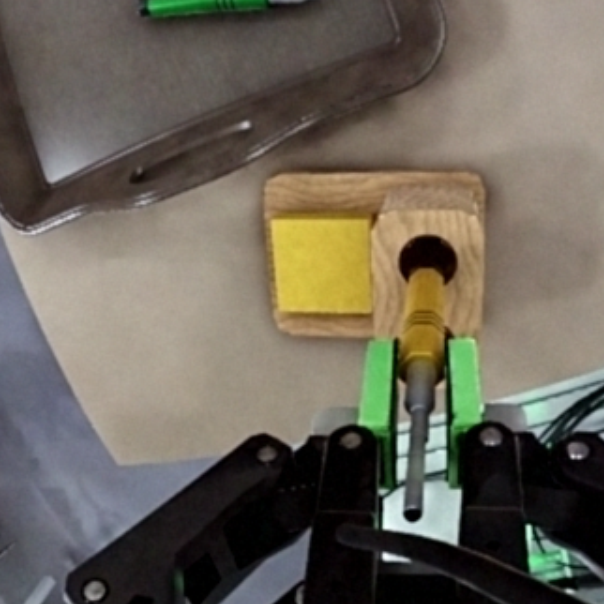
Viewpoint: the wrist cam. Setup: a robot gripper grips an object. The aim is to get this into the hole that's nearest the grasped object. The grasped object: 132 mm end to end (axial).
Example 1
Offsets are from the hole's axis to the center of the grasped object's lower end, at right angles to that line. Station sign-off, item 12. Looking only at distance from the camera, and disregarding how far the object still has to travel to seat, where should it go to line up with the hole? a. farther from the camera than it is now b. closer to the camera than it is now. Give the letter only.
b
